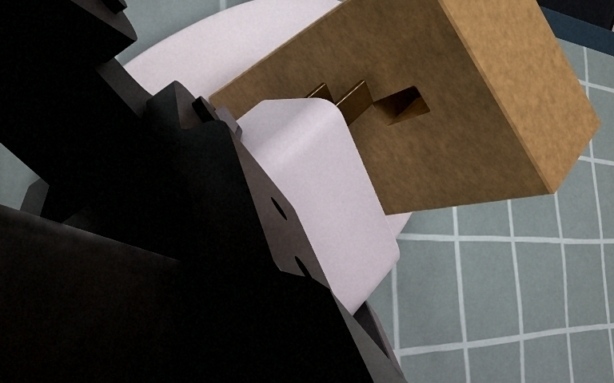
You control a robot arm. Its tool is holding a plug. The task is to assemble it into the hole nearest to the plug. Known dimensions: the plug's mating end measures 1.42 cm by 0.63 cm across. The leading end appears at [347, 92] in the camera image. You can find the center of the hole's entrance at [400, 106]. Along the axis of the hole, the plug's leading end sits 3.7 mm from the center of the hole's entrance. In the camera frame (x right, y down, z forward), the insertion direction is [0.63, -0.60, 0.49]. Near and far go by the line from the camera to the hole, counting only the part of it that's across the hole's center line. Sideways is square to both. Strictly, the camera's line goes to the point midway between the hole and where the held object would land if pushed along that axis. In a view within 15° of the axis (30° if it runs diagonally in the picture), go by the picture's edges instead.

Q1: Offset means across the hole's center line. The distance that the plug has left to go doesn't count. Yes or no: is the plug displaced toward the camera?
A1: No

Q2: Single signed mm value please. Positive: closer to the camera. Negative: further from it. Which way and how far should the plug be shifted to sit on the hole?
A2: 5.9

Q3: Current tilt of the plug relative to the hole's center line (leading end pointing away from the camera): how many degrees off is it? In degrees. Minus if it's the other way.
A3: 0

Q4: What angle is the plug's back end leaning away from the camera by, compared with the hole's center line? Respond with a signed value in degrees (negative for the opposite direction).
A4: 0

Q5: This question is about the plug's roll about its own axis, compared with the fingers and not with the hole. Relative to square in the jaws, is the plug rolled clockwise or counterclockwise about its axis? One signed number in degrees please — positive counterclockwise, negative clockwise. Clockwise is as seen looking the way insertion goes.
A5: -16

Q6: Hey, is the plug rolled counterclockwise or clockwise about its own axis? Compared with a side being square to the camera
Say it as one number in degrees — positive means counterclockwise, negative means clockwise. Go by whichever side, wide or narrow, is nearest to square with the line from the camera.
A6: -27

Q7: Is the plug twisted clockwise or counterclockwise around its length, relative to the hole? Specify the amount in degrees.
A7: 16° clockwise

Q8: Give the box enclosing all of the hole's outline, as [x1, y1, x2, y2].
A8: [371, 85, 431, 126]

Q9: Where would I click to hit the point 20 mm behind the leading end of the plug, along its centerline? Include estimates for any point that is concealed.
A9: [294, 138]

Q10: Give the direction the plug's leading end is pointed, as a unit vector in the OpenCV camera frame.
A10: [0.62, -0.60, 0.50]

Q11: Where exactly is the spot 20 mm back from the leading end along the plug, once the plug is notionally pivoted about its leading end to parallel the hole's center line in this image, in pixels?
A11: [293, 138]

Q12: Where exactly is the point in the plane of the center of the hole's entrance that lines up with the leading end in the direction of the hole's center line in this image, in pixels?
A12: [356, 84]

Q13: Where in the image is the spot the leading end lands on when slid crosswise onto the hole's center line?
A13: [391, 115]
